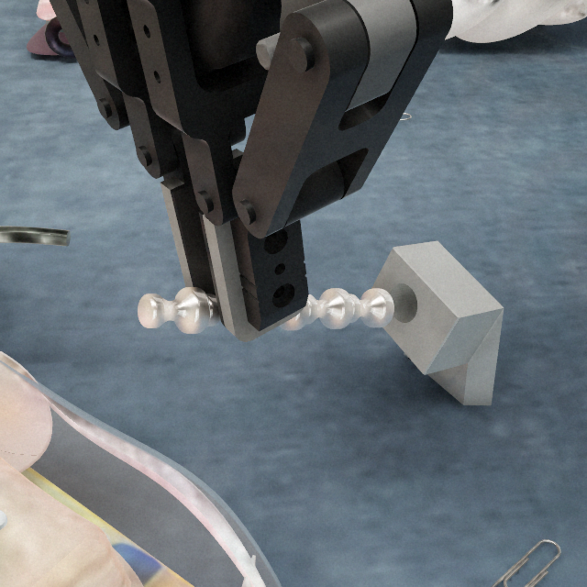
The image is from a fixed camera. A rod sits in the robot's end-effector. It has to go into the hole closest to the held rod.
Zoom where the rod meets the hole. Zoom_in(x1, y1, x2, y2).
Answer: zoom_in(280, 190, 510, 420)
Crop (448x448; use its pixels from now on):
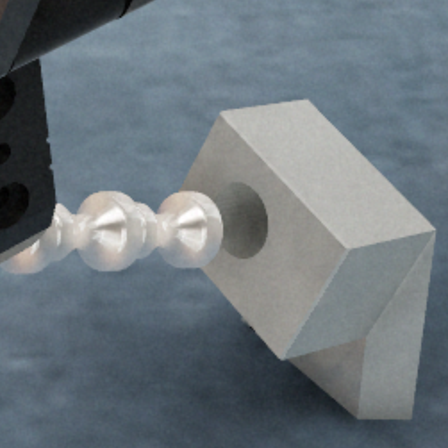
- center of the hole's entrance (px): (239, 220)
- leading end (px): (198, 229)
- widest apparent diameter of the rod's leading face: 76 px
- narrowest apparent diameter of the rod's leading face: 53 px
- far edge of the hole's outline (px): (213, 225)
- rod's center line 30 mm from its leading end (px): (46, 232)
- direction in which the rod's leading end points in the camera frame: [0.78, 0.00, 0.63]
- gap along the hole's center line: 12.6 mm
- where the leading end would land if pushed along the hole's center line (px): (255, 218)
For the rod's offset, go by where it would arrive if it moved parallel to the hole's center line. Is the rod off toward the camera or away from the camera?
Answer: toward the camera
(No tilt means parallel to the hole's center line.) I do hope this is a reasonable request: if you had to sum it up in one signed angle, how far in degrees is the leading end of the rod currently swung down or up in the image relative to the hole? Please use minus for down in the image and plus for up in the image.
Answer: -7°
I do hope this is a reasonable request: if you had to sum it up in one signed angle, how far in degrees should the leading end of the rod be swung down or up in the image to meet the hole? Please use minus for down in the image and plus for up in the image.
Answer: +7°
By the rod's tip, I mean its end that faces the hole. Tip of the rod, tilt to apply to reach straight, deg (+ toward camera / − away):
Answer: 2°
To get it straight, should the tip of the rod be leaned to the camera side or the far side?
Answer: Lean it 2° to the camera side.
